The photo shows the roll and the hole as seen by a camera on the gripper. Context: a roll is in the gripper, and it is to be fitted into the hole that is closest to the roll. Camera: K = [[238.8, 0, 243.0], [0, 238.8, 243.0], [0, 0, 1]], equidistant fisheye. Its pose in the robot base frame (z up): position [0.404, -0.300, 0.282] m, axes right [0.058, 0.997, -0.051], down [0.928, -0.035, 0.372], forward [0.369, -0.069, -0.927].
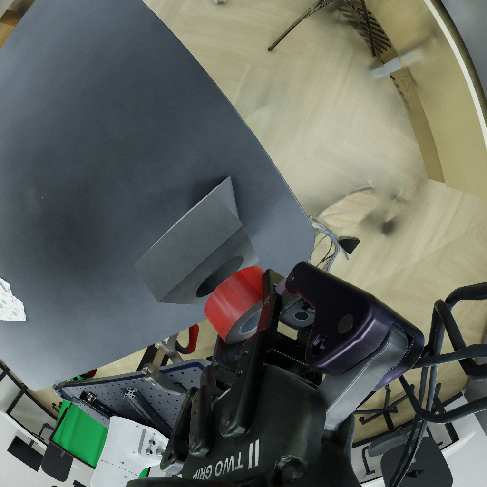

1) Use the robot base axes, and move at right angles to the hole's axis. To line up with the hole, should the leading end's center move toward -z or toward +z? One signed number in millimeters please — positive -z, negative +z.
25
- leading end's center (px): [235, 294]
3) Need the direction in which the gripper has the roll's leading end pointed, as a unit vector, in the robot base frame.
[-0.39, -0.62, -0.68]
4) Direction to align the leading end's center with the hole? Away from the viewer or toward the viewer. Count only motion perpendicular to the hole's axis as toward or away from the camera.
away
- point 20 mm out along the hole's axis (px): [235, 294]
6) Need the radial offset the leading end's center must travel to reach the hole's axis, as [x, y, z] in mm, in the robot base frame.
[21.4, 0.0, -24.7]
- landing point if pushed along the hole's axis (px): [213, 268]
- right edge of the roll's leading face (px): [262, 270]
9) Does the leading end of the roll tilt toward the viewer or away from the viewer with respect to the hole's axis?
away
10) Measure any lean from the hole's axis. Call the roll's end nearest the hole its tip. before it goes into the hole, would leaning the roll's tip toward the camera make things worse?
no
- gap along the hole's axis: 24 mm
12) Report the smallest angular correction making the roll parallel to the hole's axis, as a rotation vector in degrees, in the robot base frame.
[-8, 11, -6]
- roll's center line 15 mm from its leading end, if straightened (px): [249, 310]
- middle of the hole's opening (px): [220, 277]
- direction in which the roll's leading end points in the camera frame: [-0.60, -0.59, 0.53]
